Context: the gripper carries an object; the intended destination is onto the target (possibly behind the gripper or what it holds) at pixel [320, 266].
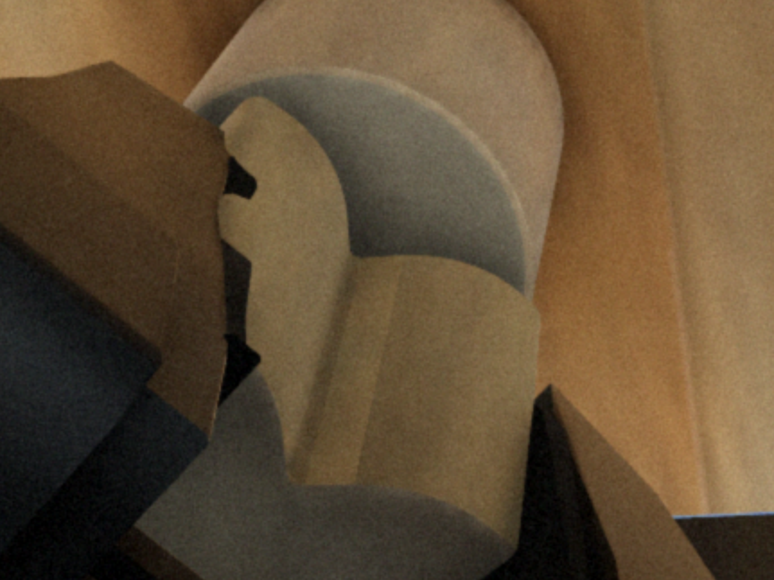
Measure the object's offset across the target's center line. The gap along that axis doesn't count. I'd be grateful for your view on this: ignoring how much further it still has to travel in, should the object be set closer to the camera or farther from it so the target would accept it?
closer
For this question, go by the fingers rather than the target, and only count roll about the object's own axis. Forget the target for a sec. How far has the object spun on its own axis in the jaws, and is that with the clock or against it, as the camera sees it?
2 degrees against the clock
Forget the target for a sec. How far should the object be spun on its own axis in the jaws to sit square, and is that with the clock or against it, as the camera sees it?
2 degrees with the clock
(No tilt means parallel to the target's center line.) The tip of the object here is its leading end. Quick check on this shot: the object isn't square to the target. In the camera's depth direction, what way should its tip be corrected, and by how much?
Away from the camera, 3°
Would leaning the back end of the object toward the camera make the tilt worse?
No
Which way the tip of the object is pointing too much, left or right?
It points too much to the left.
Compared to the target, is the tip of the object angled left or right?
Left.
